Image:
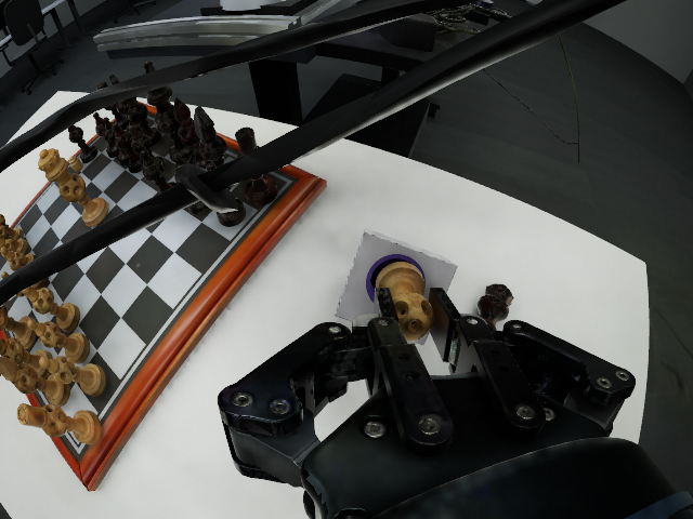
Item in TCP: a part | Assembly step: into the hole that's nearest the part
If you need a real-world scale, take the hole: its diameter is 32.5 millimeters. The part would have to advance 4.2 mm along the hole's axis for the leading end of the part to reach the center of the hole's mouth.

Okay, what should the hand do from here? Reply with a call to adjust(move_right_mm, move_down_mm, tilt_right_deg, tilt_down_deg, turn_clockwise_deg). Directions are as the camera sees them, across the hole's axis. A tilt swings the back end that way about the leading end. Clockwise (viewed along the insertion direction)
adjust(-2.0, 0.7, -3, -9, 0)

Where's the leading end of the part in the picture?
[399, 284]

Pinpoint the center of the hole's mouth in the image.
[395, 283]

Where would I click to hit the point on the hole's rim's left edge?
[370, 283]

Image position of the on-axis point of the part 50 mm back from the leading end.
[413, 323]

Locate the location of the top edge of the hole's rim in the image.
[396, 258]

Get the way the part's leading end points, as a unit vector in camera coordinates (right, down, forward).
[0.01, -0.31, 0.95]

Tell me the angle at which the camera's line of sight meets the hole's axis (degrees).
14 deg

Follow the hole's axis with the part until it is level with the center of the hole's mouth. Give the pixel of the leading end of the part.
[398, 282]
